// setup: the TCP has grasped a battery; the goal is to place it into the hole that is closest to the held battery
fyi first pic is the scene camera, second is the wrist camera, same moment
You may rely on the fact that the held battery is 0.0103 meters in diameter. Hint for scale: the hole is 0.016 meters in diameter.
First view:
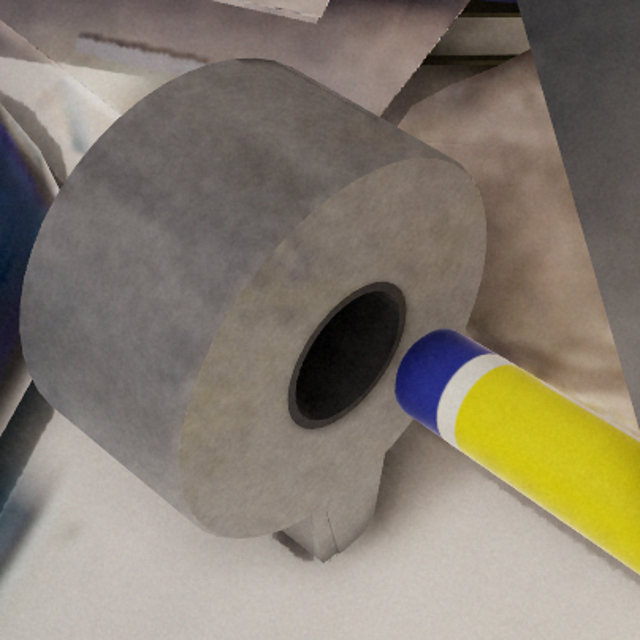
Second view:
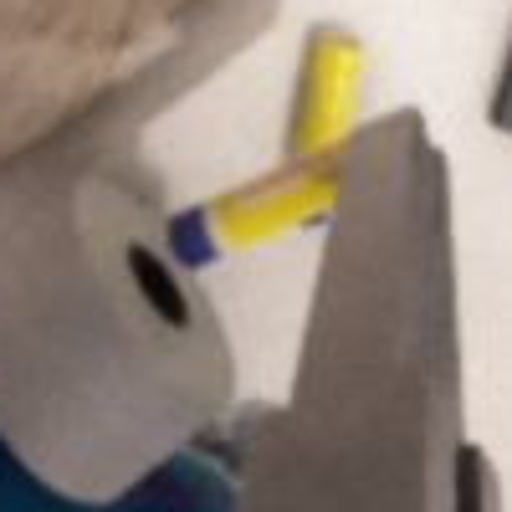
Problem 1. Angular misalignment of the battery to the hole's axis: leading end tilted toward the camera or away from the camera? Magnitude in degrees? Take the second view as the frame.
away, 10°
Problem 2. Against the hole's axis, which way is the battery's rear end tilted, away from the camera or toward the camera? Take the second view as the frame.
toward
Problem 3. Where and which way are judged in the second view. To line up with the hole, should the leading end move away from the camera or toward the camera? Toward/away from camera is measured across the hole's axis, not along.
away
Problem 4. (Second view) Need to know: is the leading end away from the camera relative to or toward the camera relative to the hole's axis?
toward
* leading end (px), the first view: (420, 365)
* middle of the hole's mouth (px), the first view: (349, 356)
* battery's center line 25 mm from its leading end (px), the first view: (590, 473)
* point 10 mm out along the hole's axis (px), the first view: (419, 404)
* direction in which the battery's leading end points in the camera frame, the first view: [-0.66, -0.40, 0.63]
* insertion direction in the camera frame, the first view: [-0.77, -0.50, 0.39]
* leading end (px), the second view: (174, 246)
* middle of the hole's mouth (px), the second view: (158, 284)
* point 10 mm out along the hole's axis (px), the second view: (203, 249)
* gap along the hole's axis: 6.7 mm
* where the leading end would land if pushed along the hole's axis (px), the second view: (144, 269)
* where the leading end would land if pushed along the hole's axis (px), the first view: (374, 334)
